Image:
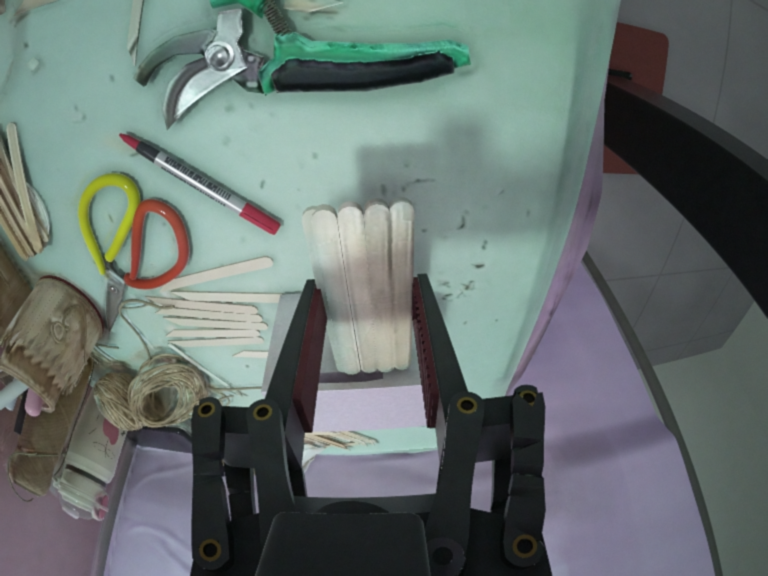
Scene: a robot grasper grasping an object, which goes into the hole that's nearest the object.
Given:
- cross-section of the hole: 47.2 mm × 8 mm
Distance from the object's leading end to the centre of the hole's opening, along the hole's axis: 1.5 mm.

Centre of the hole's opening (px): [344, 377]
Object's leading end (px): [374, 369]
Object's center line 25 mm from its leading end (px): [371, 345]
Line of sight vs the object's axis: 33 degrees
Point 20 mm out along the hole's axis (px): [339, 358]
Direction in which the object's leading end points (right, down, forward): [0.04, 0.71, 0.70]
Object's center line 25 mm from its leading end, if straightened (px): [371, 344]
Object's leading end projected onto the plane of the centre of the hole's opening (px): [374, 371]
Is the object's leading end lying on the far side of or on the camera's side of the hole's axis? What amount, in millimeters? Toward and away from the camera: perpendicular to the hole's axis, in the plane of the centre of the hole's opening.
0.4 mm to the far side
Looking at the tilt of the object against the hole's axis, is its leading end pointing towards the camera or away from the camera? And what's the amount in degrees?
1 degree away
